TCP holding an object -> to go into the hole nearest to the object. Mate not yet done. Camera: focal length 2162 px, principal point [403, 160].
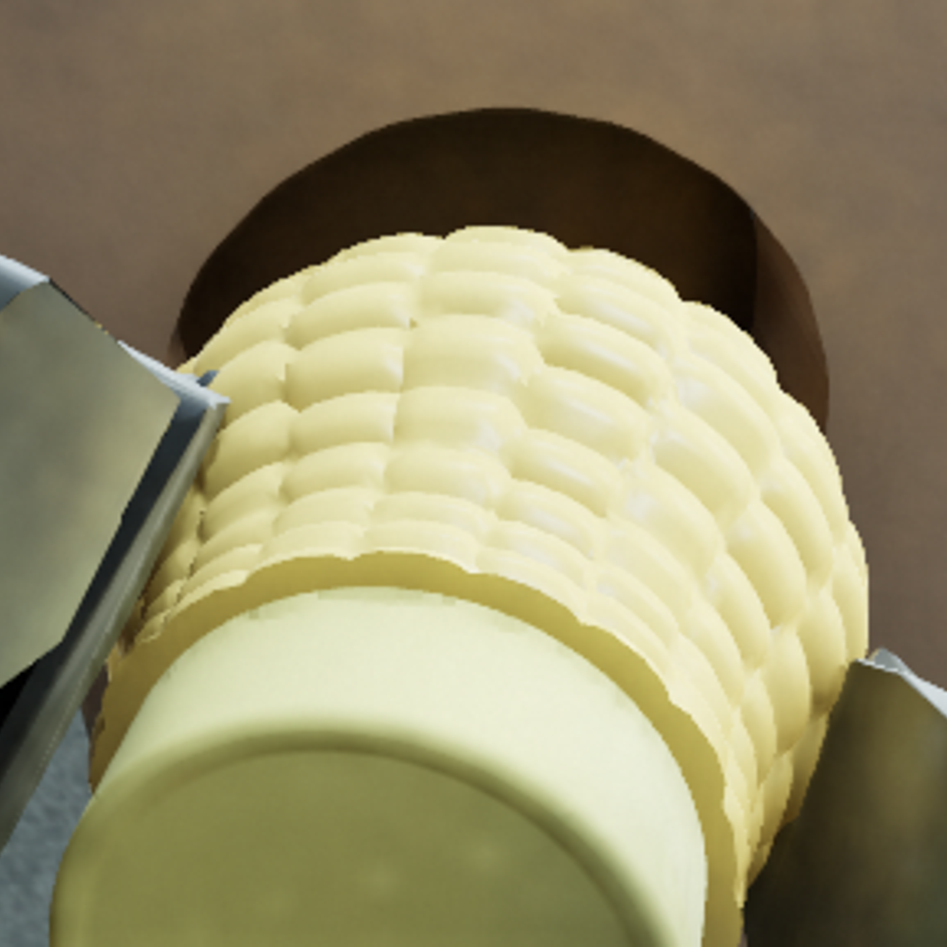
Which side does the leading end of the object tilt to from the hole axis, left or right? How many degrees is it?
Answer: Right, 13.3 degrees
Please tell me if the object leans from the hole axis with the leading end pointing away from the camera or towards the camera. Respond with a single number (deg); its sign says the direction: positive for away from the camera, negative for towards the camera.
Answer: +2.7
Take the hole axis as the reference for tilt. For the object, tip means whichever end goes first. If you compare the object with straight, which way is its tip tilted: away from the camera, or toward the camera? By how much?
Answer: Away from the camera, 2.7 degrees
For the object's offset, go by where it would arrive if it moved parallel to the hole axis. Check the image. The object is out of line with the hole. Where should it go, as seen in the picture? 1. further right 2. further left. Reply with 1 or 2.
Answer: 1
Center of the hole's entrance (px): [494, 428]
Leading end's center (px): [496, 544]
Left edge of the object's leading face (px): [166, 565]
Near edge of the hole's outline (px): [438, 112]
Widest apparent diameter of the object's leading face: 700 px
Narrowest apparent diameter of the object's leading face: 599 px
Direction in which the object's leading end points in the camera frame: [0.19, -0.33, 0.93]
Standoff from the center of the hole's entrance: 14 mm
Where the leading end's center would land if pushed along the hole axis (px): [477, 430]
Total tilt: 13.6 degrees
